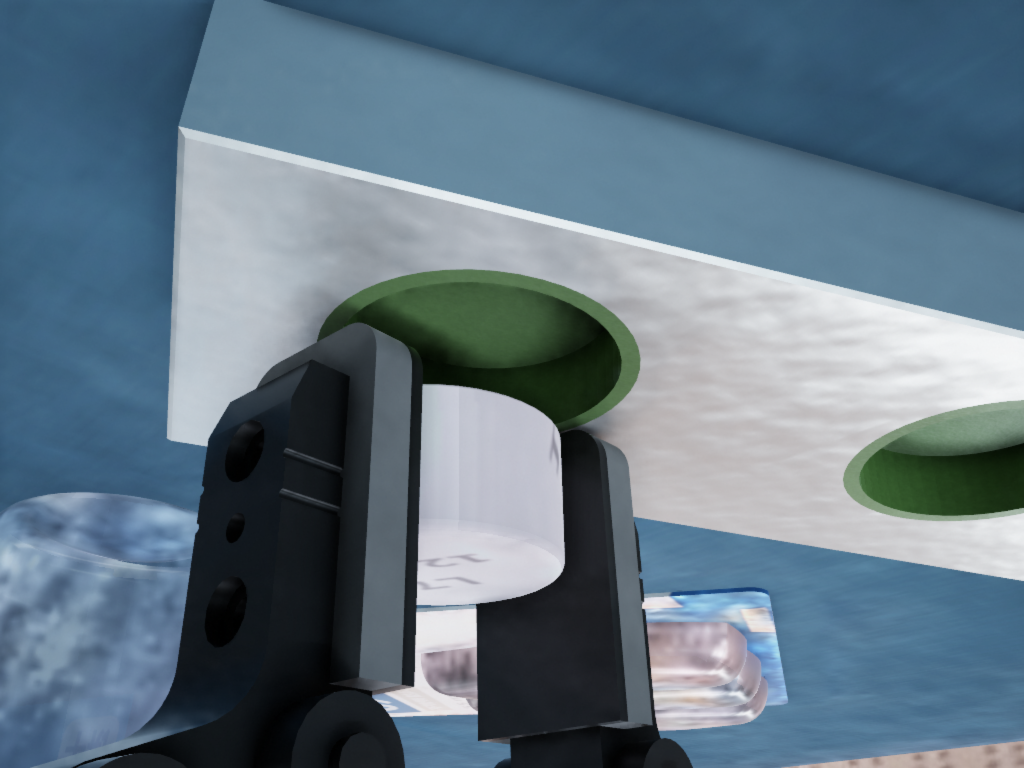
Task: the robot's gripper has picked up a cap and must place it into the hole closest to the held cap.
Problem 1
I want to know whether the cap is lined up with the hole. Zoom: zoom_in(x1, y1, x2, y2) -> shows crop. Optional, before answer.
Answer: zoom_in(140, 158, 750, 768)
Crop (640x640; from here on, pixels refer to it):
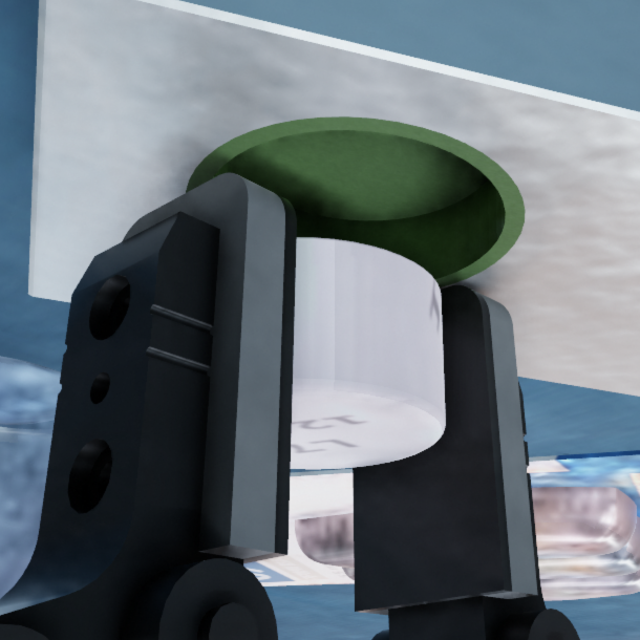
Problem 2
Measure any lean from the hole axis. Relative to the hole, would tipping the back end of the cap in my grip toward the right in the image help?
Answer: No
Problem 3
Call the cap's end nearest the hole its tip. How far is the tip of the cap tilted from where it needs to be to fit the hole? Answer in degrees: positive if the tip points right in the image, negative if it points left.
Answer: -3°
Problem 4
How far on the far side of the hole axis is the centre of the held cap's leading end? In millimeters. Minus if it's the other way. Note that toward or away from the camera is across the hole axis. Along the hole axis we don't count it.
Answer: 8.9
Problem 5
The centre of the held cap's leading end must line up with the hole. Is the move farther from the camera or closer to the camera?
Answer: closer
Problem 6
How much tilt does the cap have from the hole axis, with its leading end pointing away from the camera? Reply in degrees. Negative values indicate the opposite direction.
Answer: -3
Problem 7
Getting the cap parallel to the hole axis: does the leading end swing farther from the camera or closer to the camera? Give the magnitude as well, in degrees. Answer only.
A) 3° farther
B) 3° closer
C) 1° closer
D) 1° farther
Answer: A
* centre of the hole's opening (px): (355, 219)
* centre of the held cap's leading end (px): (308, 296)
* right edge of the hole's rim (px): (503, 230)
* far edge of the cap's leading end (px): (306, 344)
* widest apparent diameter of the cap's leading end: 268 px
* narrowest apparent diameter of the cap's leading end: 108 px
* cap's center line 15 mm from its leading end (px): (303, 416)
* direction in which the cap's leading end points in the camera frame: [0.00, -0.89, 0.46]
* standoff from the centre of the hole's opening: 6.0 mm
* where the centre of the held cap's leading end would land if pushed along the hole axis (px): (311, 253)
